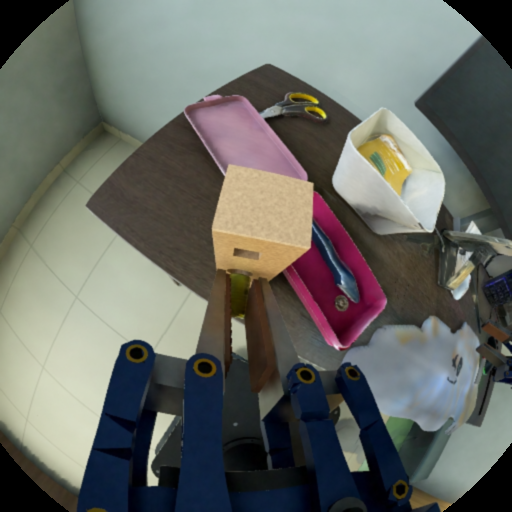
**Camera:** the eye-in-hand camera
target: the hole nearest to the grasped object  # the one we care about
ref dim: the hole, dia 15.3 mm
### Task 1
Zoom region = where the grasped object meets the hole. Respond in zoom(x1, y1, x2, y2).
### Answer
zoom(180, 240, 280, 340)
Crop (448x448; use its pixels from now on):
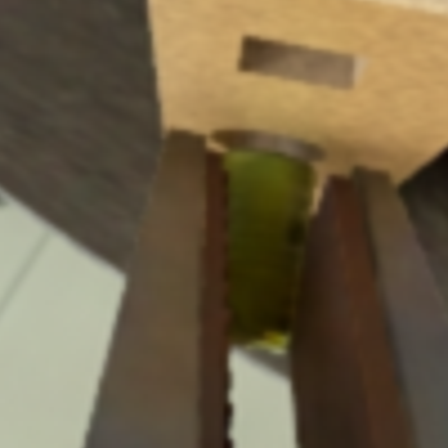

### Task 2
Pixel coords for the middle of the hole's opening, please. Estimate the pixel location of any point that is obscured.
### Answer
(268, 146)

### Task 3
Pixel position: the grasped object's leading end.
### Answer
(267, 159)

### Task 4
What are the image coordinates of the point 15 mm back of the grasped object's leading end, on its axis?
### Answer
(247, 280)

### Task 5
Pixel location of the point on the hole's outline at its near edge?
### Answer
(271, 132)

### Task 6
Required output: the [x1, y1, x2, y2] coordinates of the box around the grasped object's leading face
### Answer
[216, 145, 318, 173]

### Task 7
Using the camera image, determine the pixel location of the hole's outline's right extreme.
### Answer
(330, 156)

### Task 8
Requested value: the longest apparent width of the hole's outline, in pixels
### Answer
122

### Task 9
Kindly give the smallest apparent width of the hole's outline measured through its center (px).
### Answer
26

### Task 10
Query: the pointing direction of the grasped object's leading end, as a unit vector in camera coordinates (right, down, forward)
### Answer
[0.14, -0.94, 0.30]

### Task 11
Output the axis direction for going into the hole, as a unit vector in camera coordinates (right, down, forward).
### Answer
[0.15, -0.95, 0.29]

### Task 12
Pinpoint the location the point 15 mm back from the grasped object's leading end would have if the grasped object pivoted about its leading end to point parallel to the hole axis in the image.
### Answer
(247, 281)

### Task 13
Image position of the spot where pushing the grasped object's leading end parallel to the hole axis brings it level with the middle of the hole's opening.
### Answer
(270, 143)

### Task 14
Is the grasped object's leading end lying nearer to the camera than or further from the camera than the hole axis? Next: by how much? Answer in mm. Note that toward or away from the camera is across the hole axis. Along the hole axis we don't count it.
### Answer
Hard to tell from this view: somewhere between 7.0 mm nearer and 5.0 mm further. I'd look again from closer, or from another side.

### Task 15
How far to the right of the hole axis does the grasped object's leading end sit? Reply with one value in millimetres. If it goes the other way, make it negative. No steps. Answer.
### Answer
0.1

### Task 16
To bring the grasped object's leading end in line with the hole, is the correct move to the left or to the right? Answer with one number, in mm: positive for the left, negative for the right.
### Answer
0.1

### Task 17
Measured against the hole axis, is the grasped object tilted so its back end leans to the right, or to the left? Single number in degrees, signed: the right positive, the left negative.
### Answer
0.1

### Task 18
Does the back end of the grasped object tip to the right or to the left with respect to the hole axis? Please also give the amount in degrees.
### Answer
0.1° right

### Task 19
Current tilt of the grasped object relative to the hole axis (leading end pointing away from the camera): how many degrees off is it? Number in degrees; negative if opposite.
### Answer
0.8

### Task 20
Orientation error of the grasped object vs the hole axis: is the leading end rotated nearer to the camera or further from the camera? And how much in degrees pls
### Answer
0.8° further

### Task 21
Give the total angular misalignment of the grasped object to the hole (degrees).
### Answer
0.8
